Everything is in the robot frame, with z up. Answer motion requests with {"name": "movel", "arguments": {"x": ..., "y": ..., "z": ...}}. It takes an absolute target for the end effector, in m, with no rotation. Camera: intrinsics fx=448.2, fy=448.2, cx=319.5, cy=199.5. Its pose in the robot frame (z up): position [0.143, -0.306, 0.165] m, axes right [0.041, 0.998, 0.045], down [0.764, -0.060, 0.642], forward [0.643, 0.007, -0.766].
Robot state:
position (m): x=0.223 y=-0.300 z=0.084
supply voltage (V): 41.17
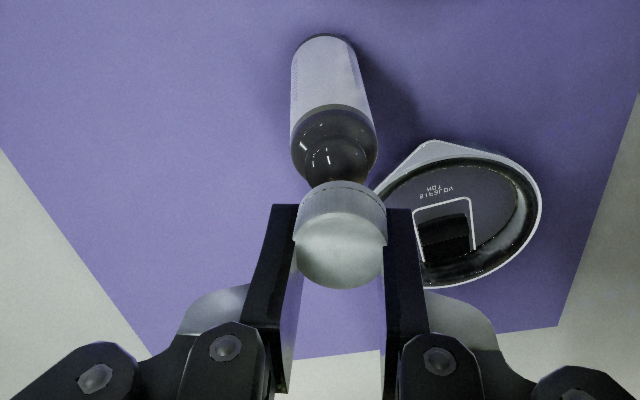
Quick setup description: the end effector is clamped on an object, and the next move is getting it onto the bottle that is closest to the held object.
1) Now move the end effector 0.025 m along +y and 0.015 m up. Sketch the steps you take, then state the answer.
Now at x=0.223 y=-0.300 z=0.084
Move by x=0.000 y=0.025 z=0.015
x: 0.223 + 0.000 = 0.223
y: -0.300 + 0.025 = -0.275
z: 0.084 + 0.015 = 0.099
Answer: {"name": "movel", "arguments": {"x": 0.223, "y": -0.275, "z": 0.099}}

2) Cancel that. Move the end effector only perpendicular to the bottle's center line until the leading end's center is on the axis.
{"name": "movel", "arguments": {"x": 0.219, "y": -0.300, "z": 0.084}}
